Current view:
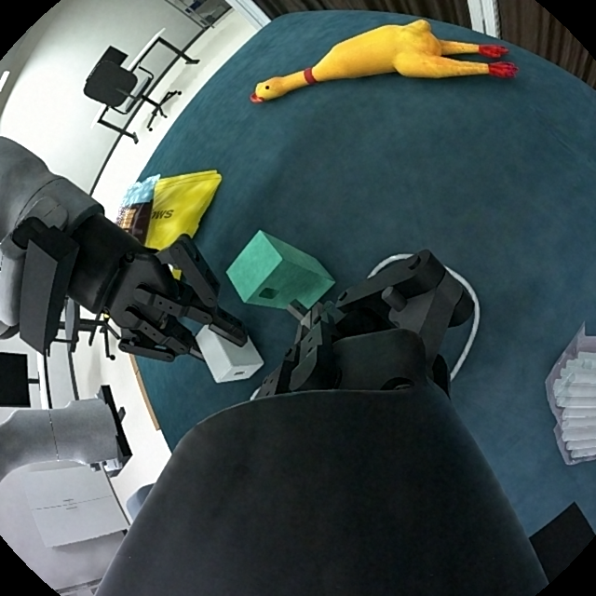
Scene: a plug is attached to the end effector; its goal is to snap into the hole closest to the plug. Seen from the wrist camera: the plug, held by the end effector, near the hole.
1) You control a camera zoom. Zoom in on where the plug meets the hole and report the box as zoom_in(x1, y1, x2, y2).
zoom_in(240, 230, 340, 330)
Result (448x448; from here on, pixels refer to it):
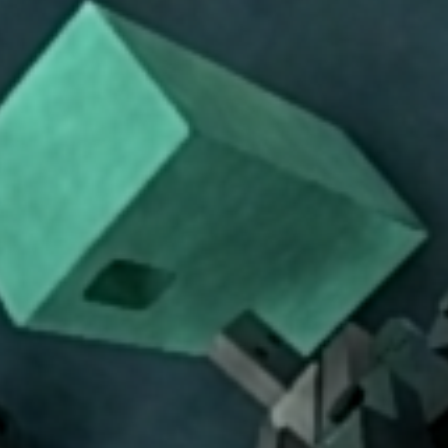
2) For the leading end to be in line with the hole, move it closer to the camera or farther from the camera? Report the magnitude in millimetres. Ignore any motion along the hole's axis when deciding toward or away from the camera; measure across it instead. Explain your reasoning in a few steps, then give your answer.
Leading end at (226, 329), hole at (130, 286)
Gap along the axis ≈ 14.8 mm
Pushed straight in, it lands at (172, 253)
Its miss has a component of 2.4 px closer to the camera
Scale that way ≈ 3.54 px/mm
Offset = 2.4 / 3.54 = 0.7 mm
Answer: 0.7 mm farther
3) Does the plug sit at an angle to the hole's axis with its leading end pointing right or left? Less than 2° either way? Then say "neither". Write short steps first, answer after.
Leading end at (226, 329)
10 mm back along its center line: (281, 376)
If it were straight, that would be at (265, 383)
The difference has a component of 17.8 px right
At about 7.36 px/mm, that's 17.8 / 7.36 = 2.4 mm
Its rear end leans asin(2.4 / 10) = 14° that way, so its leading end points left
Answer: left
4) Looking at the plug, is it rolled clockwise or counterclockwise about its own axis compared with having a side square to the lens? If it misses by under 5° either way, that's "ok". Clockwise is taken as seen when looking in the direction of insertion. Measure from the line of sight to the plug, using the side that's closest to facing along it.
counterclockwise
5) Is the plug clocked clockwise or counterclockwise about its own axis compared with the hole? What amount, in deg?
6° counterclockwise
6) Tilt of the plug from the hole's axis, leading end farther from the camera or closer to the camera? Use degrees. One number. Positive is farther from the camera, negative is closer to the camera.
-22
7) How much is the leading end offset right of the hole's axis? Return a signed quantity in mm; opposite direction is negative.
7.6
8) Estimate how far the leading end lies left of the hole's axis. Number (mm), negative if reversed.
-7.6
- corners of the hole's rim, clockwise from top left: (112, 256), (181, 273), (145, 312), (75, 299)
